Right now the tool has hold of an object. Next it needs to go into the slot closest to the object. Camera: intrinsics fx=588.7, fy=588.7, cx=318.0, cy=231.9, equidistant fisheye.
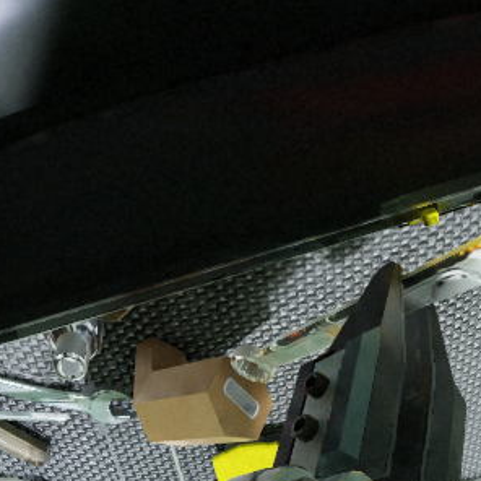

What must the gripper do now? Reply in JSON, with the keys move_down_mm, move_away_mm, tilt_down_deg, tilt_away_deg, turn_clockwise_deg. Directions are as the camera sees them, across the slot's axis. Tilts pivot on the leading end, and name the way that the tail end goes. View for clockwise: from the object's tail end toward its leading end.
{"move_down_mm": 10.4, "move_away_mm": 3.4, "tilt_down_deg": 5, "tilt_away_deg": 13, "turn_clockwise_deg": 1}
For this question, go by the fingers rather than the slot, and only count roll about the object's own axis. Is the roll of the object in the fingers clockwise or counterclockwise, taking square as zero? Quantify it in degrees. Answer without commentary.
Clockwise, 5°
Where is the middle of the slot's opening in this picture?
(241, 398)
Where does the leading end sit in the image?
(241, 368)
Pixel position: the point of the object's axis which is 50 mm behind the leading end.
(330, 333)
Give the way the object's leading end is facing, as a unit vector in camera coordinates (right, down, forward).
[-0.61, 0.38, 0.70]
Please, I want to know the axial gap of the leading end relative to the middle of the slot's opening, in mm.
6.2 mm
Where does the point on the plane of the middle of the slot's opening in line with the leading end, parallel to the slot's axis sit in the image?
(229, 371)
